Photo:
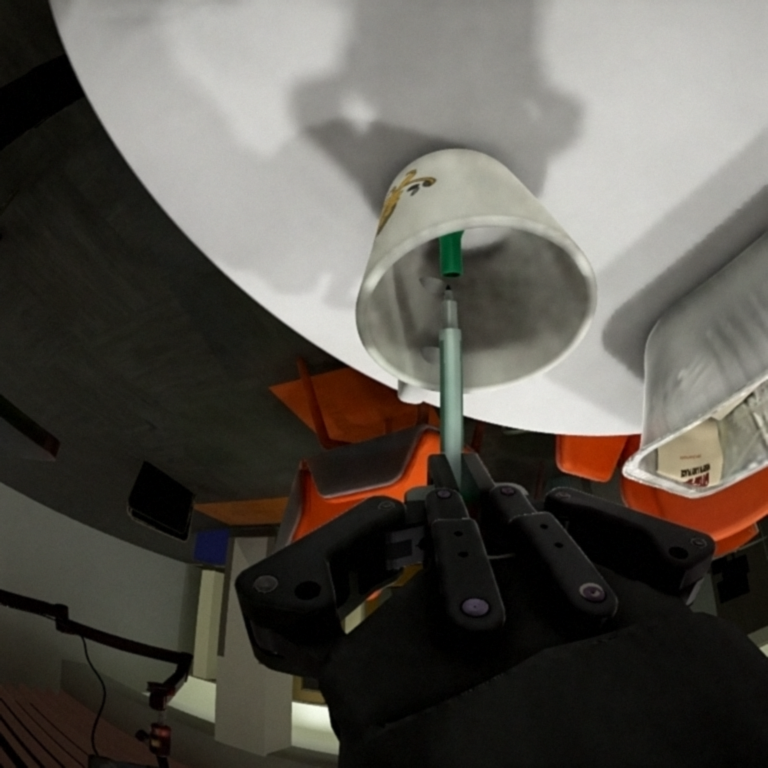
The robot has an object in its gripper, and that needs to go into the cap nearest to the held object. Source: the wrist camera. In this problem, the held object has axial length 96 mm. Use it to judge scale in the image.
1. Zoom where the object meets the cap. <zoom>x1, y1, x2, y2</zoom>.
<zoom>400, 250, 510, 360</zoom>
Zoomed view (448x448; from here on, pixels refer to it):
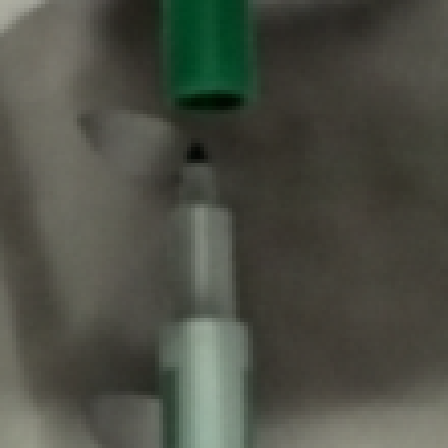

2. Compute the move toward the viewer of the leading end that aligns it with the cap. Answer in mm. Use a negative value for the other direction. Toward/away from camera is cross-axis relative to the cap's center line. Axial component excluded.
-3

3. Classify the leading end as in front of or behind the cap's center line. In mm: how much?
In front, 3 mm

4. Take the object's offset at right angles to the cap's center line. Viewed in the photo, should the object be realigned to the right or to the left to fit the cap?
Right

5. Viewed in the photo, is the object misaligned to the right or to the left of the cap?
Left

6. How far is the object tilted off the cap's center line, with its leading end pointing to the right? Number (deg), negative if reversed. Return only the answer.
-1

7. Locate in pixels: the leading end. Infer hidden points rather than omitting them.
[195, 142]

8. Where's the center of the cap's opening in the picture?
[211, 101]

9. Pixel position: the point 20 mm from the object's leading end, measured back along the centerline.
[203, 315]

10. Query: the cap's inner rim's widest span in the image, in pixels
62 px

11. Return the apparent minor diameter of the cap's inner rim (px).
20 px

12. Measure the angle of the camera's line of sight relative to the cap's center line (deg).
71 degrees

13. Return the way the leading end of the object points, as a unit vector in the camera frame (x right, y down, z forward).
[0.00, -1.00, 0.08]

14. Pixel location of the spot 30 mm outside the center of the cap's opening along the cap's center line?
[219, 357]

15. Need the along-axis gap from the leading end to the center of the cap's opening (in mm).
6 mm

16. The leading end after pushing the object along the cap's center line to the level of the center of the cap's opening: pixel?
[193, 92]

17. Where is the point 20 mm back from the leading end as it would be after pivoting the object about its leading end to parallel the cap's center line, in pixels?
[201, 316]
